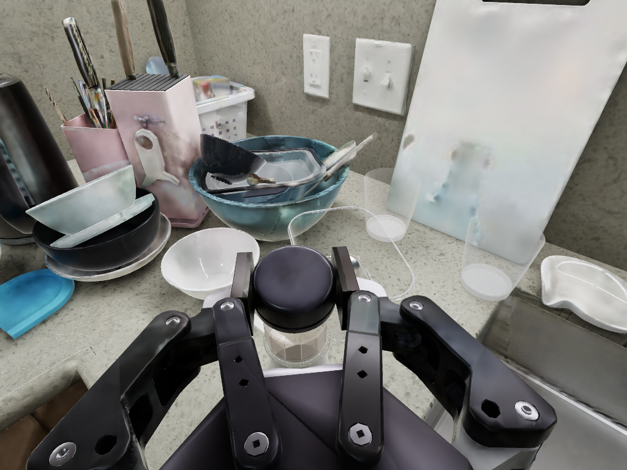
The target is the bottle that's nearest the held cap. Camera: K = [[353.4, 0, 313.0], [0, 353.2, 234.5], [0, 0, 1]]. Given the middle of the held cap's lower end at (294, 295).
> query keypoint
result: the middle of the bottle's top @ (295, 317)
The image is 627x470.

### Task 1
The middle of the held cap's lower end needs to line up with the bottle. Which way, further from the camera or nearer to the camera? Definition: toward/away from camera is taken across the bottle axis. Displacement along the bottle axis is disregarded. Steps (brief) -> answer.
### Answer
Lower end at (294, 295), bottle at (295, 317)
Gap along the axis ≈ 24.0 mm
Pushed straight on, it lands at (296, 326)
Its miss has a component of 9.0 px nearer to the camera
Scale that way ≈ 1.46 px/mm
Offset = 9.0 / 1.46 = 6.2 mm
So: further
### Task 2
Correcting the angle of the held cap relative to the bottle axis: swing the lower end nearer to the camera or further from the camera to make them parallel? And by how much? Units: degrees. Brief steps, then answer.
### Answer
Lower end at (294, 295)
10 mm back along its center line: (294, 284)
If it were straight, that would be at (294, 281)
The difference has a component of 2.7 px nearer to the camera
At about 1.48 px/mm, that's 2.7 / 1.48 = 1.8 mm
Its top leans asin(1.8 / 10) = 10° that way, so its lower end points further from the camera
So: 10° nearer
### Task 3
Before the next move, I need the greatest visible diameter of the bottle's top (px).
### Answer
64
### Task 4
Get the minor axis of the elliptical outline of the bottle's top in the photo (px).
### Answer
50
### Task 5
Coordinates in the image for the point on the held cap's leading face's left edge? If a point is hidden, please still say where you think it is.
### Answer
(252, 298)
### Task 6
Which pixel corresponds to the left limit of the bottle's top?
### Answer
(263, 320)
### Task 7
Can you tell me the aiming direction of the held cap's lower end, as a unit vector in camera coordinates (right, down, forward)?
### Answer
[-0.02, 0.68, 0.74]
